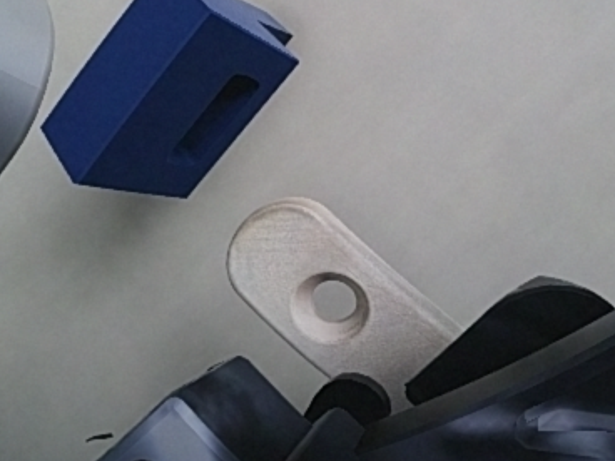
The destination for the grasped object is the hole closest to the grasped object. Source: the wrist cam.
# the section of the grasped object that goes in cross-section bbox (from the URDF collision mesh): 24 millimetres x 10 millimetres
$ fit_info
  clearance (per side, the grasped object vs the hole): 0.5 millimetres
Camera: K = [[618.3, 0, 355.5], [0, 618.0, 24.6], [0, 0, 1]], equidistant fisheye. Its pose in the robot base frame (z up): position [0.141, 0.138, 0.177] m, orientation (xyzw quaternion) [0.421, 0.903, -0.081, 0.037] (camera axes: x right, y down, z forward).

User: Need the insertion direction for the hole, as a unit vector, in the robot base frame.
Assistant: [0.00, -0.95, -0.30]
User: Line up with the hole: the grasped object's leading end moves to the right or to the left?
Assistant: Right
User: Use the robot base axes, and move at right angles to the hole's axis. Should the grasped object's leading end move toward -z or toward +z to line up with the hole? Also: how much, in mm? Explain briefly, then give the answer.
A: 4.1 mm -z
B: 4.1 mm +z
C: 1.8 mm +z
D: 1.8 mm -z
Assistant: Move to the right ≈ 7.5 mm, along [-0.94, 0.10, -0.32]
Move away from the viewer ≈ -0.7 mm, along [0.34, 0.28, -0.90]
z: 7.5 × -0.32 + -0.7 × -0.9 = -1.8 mm
Final answer: D
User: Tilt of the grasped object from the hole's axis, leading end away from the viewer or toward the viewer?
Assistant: Toward
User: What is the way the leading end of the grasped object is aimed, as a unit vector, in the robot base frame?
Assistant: [-0.05, -1.00, 0.01]
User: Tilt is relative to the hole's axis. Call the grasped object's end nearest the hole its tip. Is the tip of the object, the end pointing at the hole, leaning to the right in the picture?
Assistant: No
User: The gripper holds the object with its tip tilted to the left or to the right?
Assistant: The tip is tilted to the left.
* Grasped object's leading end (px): (247, 217)
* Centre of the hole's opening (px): (213, 122)
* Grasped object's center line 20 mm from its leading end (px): (321, 289)
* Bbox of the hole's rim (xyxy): [162, 71, 263, 168]
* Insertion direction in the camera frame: [-0.68, -0.57, 0.46]
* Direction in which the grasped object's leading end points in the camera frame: [-0.72, -0.67, 0.17]
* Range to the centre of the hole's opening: 13.1 cm
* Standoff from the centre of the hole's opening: 20.9 mm
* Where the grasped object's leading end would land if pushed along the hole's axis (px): (187, 146)
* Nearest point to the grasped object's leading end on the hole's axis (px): (275, 191)
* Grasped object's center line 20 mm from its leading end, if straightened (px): (315, 292)
